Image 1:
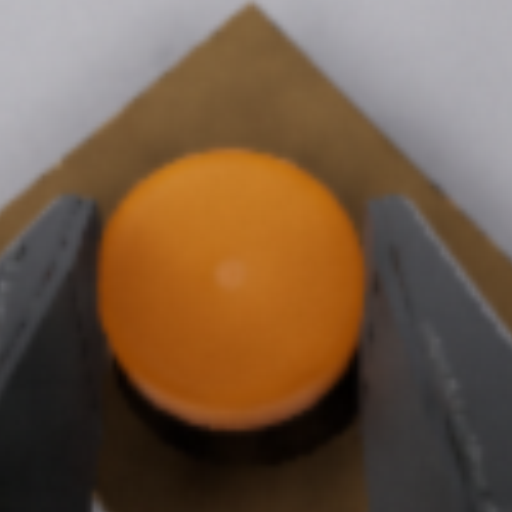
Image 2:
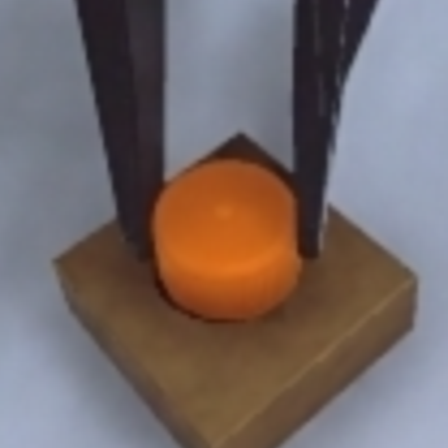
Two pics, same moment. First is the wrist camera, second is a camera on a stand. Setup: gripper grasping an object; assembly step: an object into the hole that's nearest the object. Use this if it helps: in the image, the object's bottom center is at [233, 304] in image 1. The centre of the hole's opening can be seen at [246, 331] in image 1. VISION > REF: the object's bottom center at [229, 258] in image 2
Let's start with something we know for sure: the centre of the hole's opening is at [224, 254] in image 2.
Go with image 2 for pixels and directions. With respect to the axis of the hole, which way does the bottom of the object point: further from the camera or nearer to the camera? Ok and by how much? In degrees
1° nearer
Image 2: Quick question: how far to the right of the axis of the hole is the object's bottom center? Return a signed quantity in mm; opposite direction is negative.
0.7
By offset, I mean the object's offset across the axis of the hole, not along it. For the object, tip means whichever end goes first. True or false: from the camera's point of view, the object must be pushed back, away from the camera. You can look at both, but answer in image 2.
True
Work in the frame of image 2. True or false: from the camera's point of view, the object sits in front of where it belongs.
True
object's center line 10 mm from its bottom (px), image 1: [229, 277]
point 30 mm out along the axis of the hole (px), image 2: [203, 119]
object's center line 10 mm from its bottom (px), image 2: [224, 216]
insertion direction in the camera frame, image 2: [0.12, 0.73, 0.67]
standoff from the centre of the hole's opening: 1.7 mm
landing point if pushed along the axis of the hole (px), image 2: [230, 265]
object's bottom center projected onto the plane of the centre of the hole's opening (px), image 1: [234, 308]
